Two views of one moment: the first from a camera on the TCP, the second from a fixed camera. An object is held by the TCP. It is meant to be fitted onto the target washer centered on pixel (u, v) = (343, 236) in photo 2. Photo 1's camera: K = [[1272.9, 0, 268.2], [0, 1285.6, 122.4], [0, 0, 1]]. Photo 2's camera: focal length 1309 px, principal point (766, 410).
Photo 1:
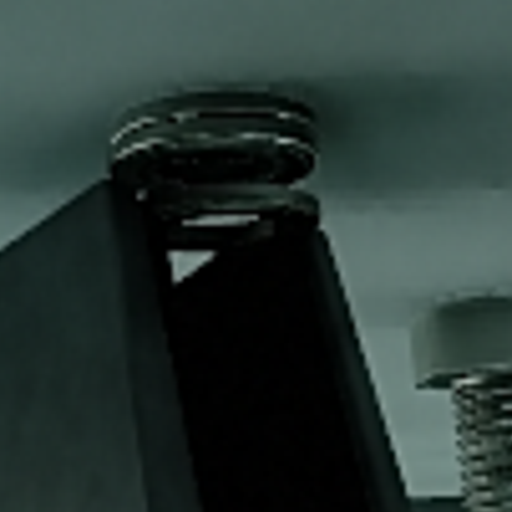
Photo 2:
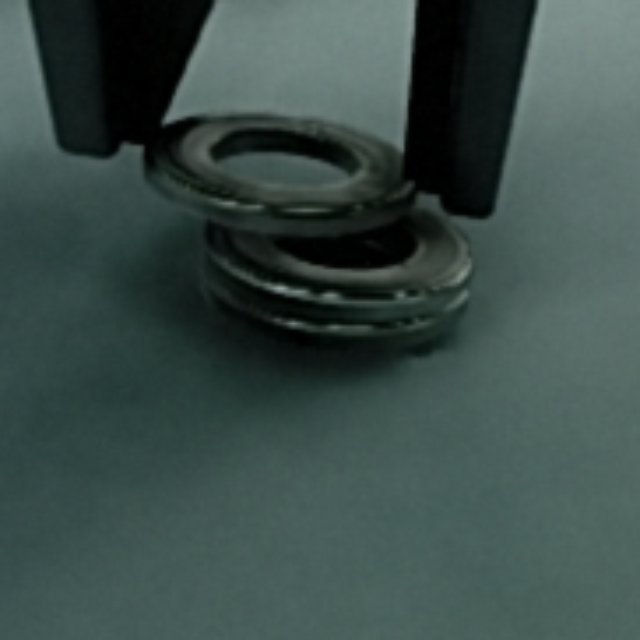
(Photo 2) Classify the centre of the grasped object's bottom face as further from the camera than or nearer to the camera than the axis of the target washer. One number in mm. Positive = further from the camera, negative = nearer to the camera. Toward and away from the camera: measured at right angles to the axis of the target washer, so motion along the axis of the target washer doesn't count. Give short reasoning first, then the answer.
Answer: Photo 2: leading end at (284, 181), target washer at (343, 236)
Photo 1: leading end at (220, 210), target washer at (213, 171)
Let g be the gap along the axis, d the offset away from photo 2's camera, and s the offset to the right in photo 2
s ≈ -4.5 mm
In photo 2 it looks 3.7 mm out along the axis: 0.91 g + 0.42 d + 0.01 s = 3.7
In photo 1 it looks 0.5 mm across the axis (right is positive): -0.65 d - 0.76 s = 0.5
Solving: g = 2.0 mm, d = 4.5 mm
=> +4.5
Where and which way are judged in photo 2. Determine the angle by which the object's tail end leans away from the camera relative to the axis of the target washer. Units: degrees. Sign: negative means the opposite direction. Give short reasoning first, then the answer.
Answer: Leading end at (284, 181)
10 mm back along its center line: (290, 53)
If it were straight, that would be at (290, 52)
The difference has a component of 0.3 px nearer to the camera
At about 4.29 px/mm, that's 0.3 / 4.29 = 0.1 mm
Its tail end leans asin(0.1 / 10) = 1° that way, so its leading end points further from the camera
=> -1
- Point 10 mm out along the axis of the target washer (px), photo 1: (217, 278)
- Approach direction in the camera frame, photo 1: [-0.05, -0.95, 0.32]
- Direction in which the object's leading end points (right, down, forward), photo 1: [-0.06, -0.94, 0.32]
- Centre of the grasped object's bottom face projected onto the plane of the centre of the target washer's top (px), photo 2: (283, 206)
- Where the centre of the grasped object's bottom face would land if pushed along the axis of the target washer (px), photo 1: (219, 189)
